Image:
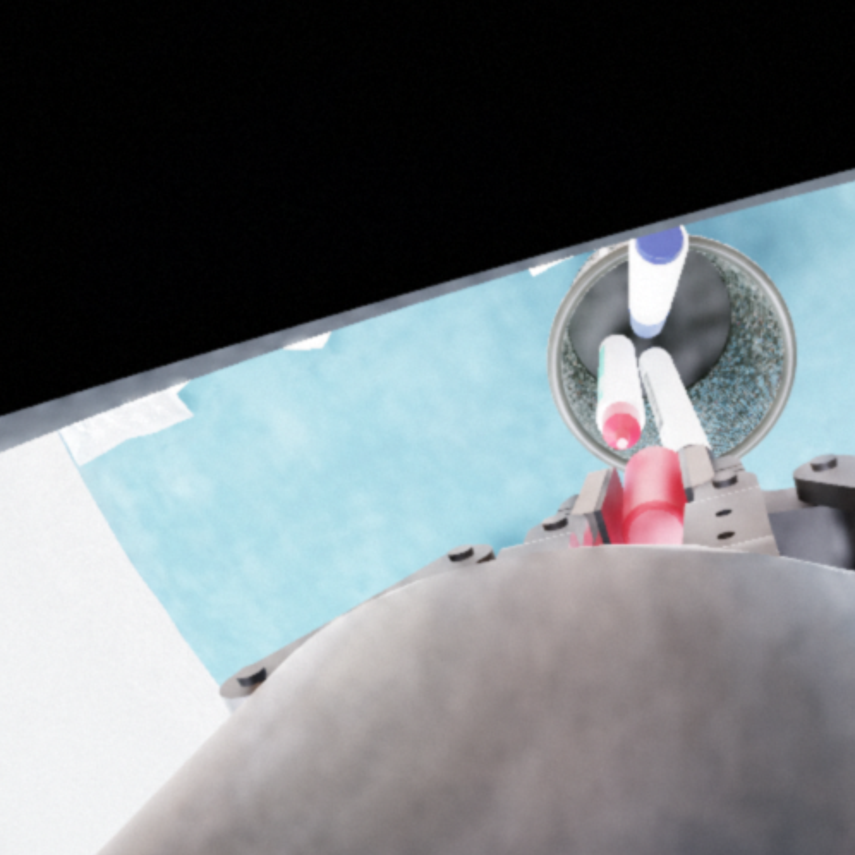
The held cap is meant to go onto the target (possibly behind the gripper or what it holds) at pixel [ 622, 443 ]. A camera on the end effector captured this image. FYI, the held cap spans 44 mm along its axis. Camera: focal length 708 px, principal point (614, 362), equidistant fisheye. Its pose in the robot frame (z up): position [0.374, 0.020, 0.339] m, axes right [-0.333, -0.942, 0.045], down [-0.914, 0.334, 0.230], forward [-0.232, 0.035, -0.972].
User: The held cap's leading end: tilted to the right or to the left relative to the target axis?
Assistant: Right
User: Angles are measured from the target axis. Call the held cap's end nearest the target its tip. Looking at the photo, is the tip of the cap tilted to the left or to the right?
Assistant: To the right.
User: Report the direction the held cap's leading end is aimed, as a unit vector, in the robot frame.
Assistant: [-0.14, -0.06, -0.99]
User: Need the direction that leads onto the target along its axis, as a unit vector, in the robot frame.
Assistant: [0.00, 0.00, -1.00]
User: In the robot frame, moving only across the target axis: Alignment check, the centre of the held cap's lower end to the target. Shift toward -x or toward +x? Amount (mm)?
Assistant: +x, 2 mm
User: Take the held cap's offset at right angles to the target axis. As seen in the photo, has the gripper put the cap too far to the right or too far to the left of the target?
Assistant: It has put it too far to the right.
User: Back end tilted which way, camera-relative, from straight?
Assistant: Toward the camera.
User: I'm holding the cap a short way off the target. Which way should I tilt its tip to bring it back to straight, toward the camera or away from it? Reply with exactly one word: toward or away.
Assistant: toward
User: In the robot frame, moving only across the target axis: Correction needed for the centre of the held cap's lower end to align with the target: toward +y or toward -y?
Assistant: +y
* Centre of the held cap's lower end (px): (656, 477)
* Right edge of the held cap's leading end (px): (688, 471)
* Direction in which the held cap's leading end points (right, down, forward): [0.06, -0.12, 0.99]
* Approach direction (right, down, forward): [-0.05, -0.23, 0.97]
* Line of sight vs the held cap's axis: 16°
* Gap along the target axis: 28 mm
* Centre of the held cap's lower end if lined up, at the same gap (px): (628, 478)
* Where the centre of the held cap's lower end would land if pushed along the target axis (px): (647, 442)
